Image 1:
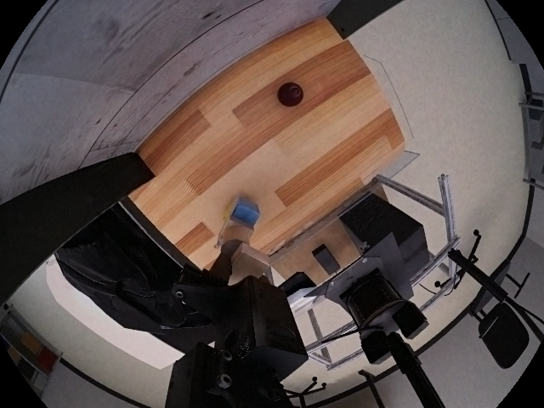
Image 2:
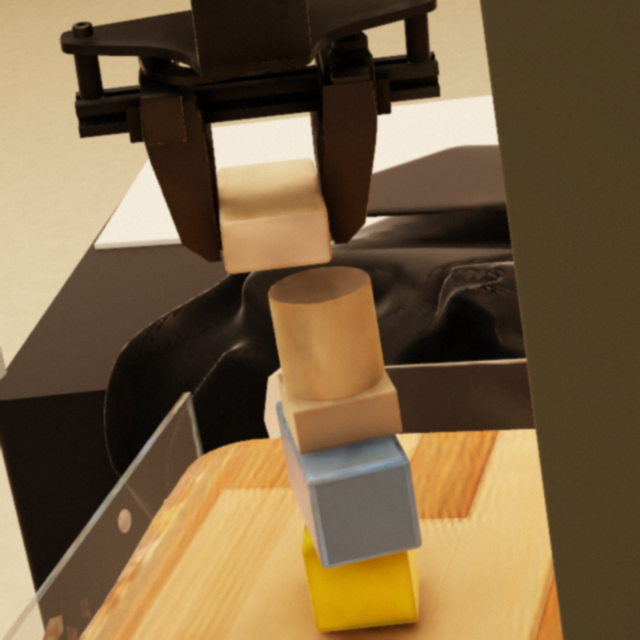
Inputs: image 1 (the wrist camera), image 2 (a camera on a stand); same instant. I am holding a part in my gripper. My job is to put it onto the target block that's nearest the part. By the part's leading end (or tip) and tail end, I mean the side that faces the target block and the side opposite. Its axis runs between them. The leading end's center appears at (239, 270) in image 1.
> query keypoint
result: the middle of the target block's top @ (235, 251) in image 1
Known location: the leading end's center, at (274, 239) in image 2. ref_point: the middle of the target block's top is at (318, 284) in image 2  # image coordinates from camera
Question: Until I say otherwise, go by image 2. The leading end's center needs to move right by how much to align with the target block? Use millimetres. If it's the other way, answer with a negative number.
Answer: 10
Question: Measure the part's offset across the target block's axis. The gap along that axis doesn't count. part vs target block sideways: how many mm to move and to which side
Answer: 10 mm, right
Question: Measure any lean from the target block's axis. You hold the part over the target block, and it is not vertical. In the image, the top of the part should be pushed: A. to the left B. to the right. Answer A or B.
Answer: A
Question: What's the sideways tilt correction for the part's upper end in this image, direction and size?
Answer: Left, 3.4°
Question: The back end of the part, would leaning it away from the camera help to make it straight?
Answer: No
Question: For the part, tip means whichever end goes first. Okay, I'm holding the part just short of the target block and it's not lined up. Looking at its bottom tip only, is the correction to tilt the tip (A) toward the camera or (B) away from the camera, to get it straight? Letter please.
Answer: B
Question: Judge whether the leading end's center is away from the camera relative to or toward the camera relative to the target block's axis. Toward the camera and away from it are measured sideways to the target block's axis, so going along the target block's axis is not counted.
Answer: away
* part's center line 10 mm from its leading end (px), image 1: (238, 277)
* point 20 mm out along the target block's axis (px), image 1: (234, 264)
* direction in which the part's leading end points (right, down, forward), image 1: [-0.05, -0.36, 0.93]
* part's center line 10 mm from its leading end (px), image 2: (270, 205)
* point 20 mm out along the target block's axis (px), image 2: (307, 217)
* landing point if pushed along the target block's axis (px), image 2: (281, 279)
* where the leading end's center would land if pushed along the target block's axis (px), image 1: (239, 263)
